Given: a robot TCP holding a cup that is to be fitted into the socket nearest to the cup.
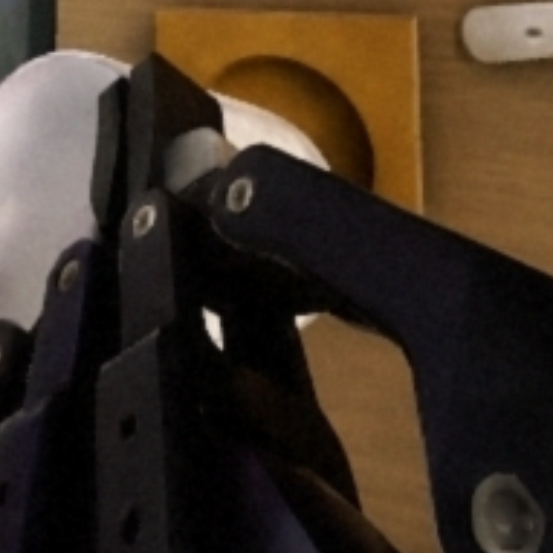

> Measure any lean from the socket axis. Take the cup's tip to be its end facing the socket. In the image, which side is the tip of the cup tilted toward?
Right

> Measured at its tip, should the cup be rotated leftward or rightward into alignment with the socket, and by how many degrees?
Leftward, 13.5°

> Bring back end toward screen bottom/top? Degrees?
Toward screen bottom, 17.2°

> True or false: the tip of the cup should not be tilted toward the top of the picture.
False

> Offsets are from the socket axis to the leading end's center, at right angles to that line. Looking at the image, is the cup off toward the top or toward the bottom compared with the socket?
It's off toward the bottom of the image.

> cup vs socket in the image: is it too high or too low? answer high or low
low

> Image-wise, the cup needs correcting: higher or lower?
Higher
